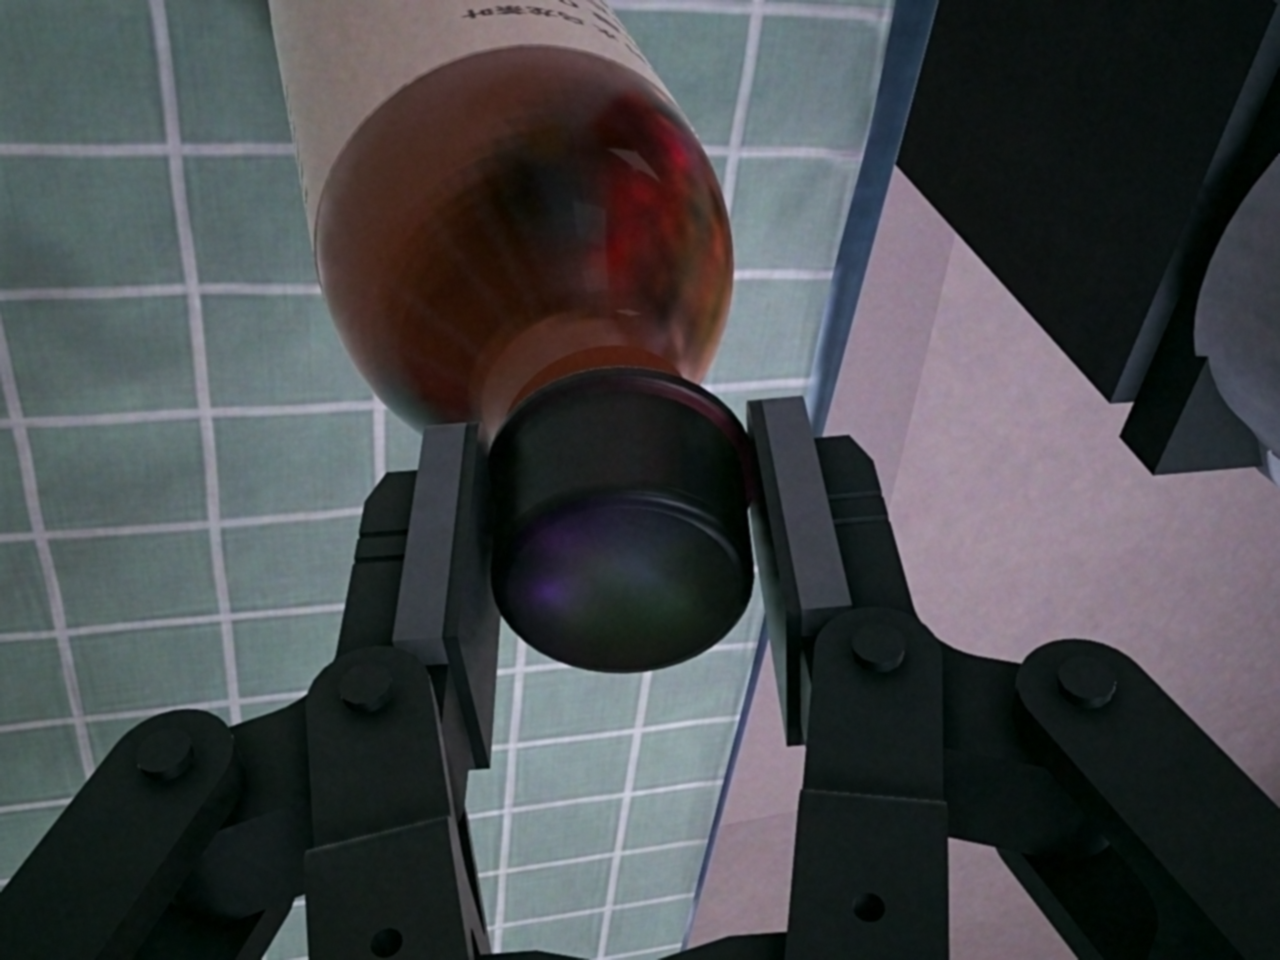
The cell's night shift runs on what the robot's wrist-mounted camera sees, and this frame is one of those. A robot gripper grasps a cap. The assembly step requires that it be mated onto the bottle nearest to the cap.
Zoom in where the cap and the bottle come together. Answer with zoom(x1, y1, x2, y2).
zoom(380, 250, 830, 700)
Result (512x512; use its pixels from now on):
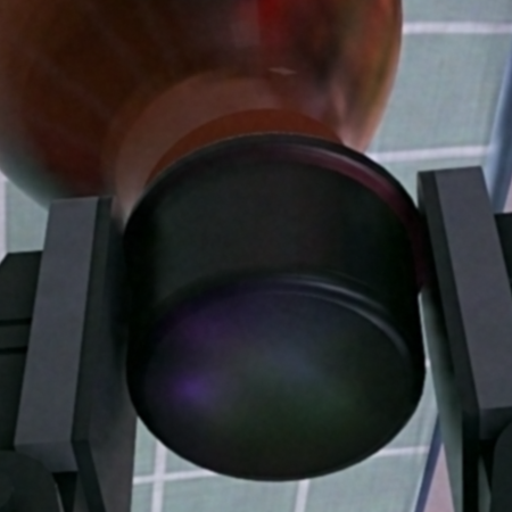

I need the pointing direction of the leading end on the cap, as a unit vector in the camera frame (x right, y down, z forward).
[-0.02, -0.66, 0.76]

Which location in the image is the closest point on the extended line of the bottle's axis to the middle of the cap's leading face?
(276, 269)

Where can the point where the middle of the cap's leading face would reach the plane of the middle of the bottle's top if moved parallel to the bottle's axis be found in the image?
(247, 187)

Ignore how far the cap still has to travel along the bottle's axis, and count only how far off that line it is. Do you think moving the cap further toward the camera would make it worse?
Yes

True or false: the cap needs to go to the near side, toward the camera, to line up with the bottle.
False

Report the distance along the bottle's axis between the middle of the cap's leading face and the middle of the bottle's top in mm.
12.5 mm

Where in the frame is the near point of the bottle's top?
(213, 118)

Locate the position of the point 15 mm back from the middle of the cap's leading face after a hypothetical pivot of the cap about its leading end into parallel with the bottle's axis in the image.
(312, 343)

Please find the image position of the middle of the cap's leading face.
(274, 253)

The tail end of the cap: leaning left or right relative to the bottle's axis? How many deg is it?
14 deg left

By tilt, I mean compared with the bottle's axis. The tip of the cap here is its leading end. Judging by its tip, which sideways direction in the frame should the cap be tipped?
Left

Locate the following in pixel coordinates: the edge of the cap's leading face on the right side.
(422, 218)

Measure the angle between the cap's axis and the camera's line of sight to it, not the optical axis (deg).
41

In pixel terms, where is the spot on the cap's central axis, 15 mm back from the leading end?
(275, 348)

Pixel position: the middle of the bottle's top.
(248, 202)
